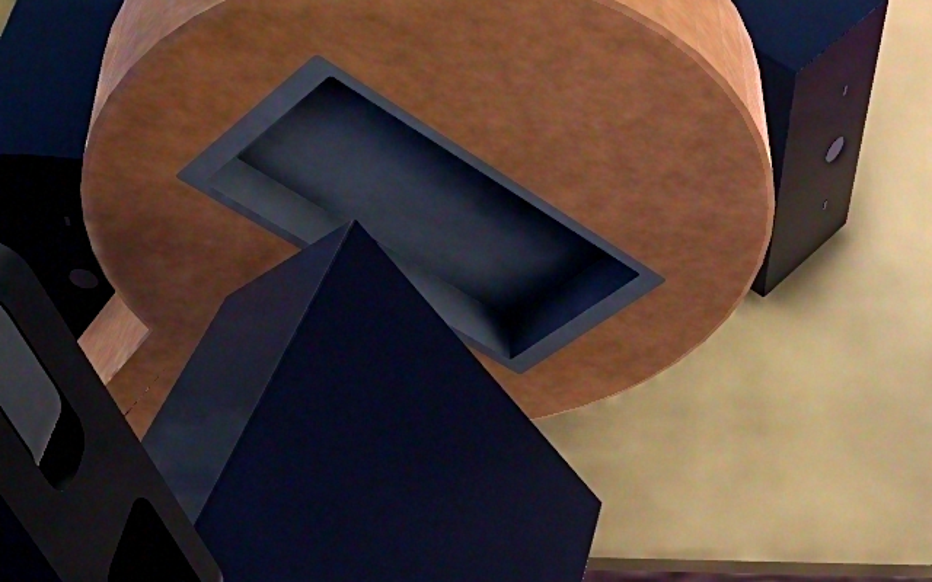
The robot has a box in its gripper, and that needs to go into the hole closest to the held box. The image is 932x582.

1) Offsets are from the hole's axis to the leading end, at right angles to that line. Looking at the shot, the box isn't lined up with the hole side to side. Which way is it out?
Left

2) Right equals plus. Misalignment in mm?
-1.2 mm

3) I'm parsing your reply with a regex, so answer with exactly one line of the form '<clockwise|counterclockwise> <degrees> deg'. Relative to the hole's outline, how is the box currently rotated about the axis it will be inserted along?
clockwise 7 deg

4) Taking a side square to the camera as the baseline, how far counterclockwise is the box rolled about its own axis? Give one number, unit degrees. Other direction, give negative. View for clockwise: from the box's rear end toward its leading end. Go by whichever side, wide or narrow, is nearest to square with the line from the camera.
-33

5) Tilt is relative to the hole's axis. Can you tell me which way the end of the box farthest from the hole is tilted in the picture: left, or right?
Left

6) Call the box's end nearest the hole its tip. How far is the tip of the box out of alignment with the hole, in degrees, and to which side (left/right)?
13 degrees, right

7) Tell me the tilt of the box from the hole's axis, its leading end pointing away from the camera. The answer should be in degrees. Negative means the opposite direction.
+15

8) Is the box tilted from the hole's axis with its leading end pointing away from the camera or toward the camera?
away

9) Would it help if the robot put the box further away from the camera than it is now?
No

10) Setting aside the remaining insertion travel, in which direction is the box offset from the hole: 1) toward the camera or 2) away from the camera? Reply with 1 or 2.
2
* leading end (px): (416, 401)
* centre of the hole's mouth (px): (428, 229)
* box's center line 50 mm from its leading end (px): (345, 574)
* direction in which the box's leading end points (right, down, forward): [0.22, -0.55, 0.81]
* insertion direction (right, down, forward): [0.01, -0.76, 0.64]
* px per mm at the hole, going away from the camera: 3.4

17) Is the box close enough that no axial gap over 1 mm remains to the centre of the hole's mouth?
no
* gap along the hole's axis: 27.7 mm
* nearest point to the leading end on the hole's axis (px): (424, 340)
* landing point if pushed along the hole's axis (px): (419, 291)
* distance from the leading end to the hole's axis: 18.8 mm
